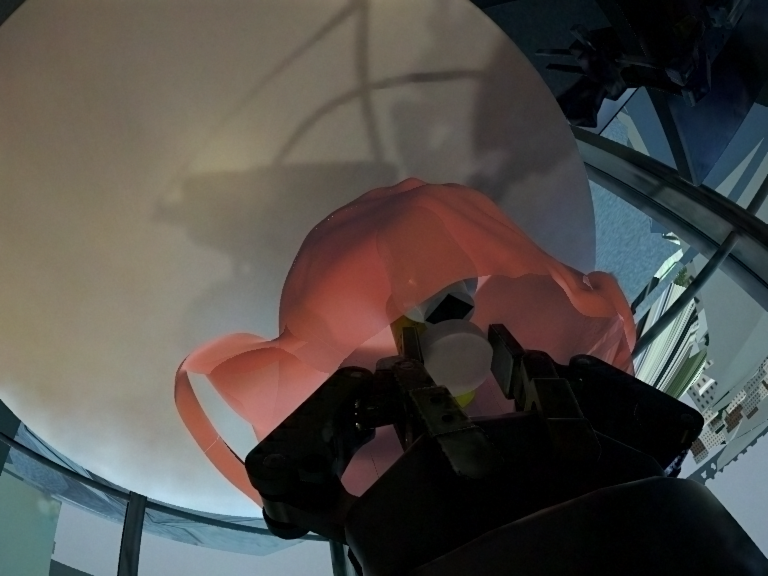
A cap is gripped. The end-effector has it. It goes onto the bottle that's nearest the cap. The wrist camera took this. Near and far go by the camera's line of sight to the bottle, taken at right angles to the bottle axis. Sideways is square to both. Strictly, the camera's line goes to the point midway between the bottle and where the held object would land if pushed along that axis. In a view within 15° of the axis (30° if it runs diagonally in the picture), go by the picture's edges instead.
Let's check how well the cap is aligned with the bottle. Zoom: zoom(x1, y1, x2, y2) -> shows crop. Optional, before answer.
zoom(360, 240, 490, 370)
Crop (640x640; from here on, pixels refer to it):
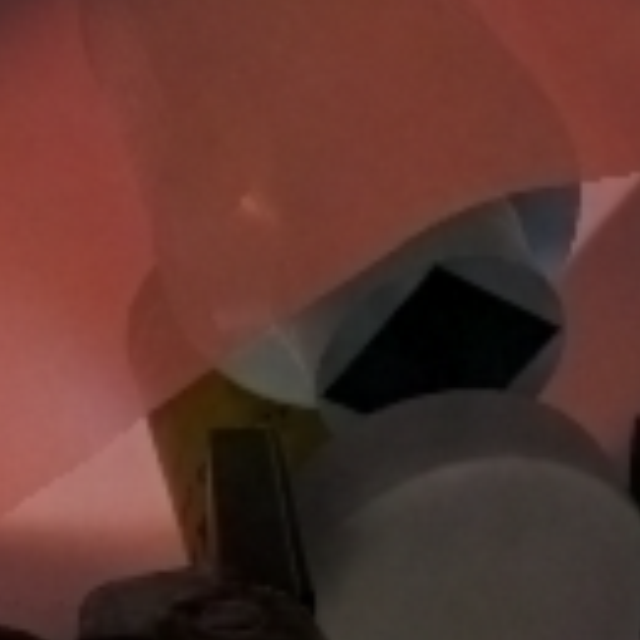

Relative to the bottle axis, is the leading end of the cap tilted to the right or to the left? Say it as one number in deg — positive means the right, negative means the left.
0
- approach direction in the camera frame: [-0.18, -0.59, 0.79]
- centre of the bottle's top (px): (443, 363)
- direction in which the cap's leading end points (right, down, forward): [-0.07, -0.40, 0.91]
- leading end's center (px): (445, 555)
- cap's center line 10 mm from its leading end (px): (468, 612)

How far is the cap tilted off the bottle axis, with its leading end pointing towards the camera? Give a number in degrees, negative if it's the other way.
-14
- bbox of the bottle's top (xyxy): [315, 257, 566, 460]
